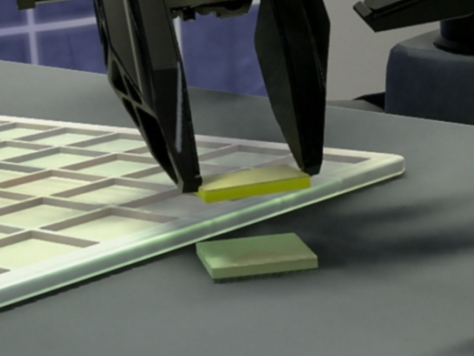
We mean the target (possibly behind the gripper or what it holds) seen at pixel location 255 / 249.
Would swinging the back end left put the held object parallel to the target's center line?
no
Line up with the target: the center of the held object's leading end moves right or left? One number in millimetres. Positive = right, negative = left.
1
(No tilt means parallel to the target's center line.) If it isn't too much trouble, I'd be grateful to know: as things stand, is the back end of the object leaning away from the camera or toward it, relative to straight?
Away
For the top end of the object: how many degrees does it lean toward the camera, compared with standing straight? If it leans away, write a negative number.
-4°
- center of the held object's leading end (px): [248, 189]
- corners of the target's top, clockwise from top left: [194, 242], [294, 232], [318, 257], [211, 268]
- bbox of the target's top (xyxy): [194, 232, 318, 268]
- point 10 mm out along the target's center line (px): [252, 211]
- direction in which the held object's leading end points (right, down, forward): [0.12, 0.98, 0.17]
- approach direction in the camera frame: [0.06, 0.97, 0.24]
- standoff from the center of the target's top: 15 mm
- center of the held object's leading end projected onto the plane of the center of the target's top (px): [252, 246]
